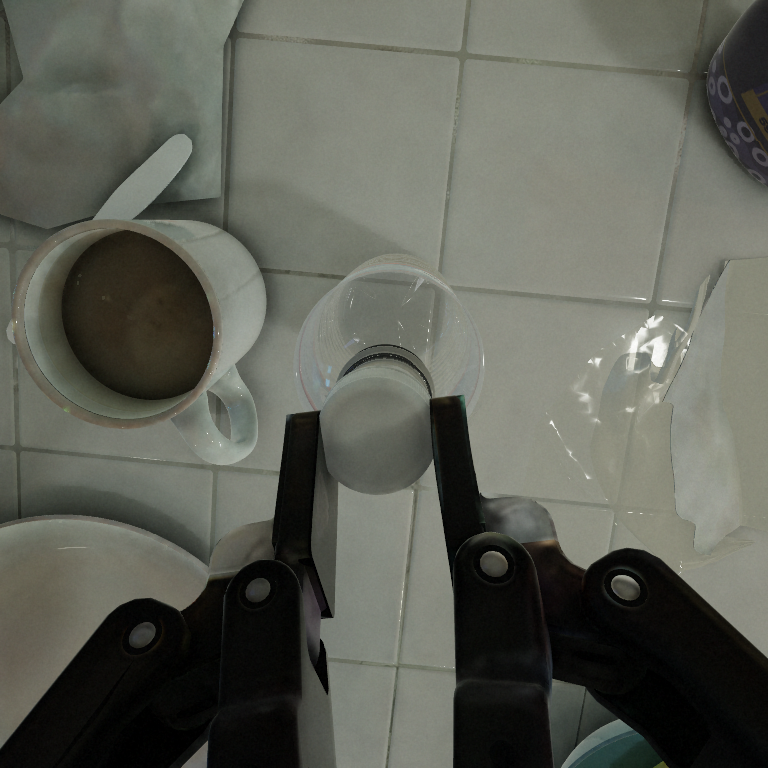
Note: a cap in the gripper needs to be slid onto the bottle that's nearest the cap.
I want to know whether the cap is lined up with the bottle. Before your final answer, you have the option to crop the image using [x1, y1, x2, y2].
[300, 290, 540, 530]
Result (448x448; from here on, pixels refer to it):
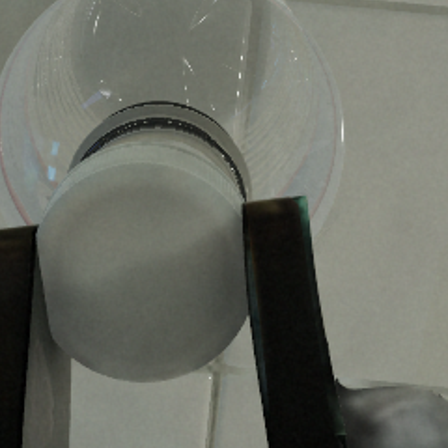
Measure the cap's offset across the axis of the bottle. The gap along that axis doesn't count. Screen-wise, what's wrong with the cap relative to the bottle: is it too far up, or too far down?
It's too far up on the screen.
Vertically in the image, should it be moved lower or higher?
Lower
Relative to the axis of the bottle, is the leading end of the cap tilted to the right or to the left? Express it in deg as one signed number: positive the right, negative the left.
0
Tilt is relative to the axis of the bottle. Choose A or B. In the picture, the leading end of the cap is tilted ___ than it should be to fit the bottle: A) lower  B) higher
A
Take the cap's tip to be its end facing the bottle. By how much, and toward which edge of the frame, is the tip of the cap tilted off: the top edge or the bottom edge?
2° toward the bottom edge
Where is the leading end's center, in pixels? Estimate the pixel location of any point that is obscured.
[146, 248]
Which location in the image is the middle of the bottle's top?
[155, 215]
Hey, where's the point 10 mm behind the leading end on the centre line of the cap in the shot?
[143, 270]
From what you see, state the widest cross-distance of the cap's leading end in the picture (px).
218 px
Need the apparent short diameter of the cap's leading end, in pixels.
210 px
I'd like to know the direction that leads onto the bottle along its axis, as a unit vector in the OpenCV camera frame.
[0.03, -0.22, 0.97]
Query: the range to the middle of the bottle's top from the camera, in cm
18.7 cm
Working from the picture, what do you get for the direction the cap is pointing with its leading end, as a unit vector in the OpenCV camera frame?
[0.03, -0.19, 0.98]
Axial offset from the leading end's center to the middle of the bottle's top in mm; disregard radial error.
Hard to tell from nearly end-on: probably 15 to 35 mm. A look from the side would help.
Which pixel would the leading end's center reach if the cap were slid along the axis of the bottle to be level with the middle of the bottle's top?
[154, 193]
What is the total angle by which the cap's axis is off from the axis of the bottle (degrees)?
2°
